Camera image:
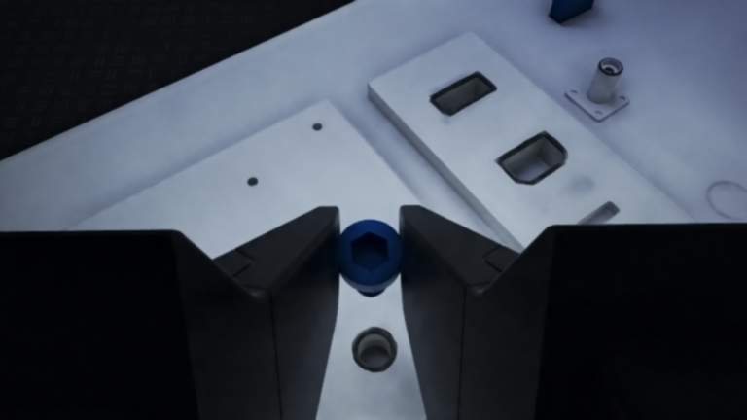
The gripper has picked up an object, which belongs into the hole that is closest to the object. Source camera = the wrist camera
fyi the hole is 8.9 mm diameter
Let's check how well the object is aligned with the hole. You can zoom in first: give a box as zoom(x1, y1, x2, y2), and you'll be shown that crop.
zoom(270, 160, 530, 420)
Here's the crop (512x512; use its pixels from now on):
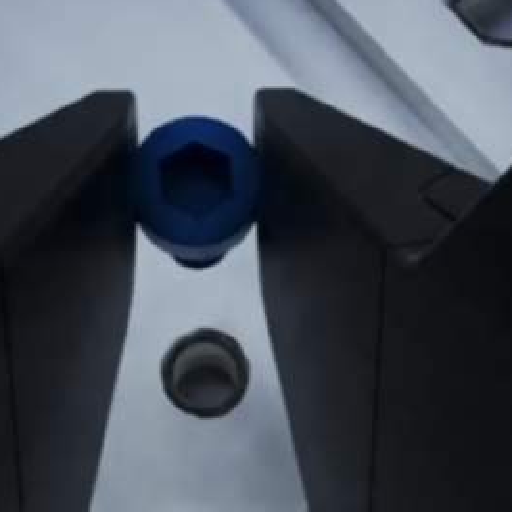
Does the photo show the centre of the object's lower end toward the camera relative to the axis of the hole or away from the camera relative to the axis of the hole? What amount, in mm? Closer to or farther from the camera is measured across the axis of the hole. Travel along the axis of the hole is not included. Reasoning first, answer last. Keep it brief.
Bottom at x=197, y=234, hole at x=205, y=372
Gap along the axis ≈ 30.2 mm
Pushed straight in, it lands at x=201, y=328
Its miss has a component of 43.5 px away from the camera
Scale that way ≈ 6.92 px/mm
Offset = 43.5 / 6.92 = 6.3 mm
Answer: 6.3 mm away
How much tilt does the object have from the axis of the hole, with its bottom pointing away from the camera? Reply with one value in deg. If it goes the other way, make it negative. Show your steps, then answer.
If it were straight, the object would be seen about 26° from end-on
It's seen about 11° from end-on
Its tail end leans 26 - 11 = 15° toward the camera, so its bottom points away from the camera
Answer: 15
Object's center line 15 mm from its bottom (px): x=196, y=208
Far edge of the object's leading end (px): x=196, y=200
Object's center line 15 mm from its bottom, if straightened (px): x=194, y=173
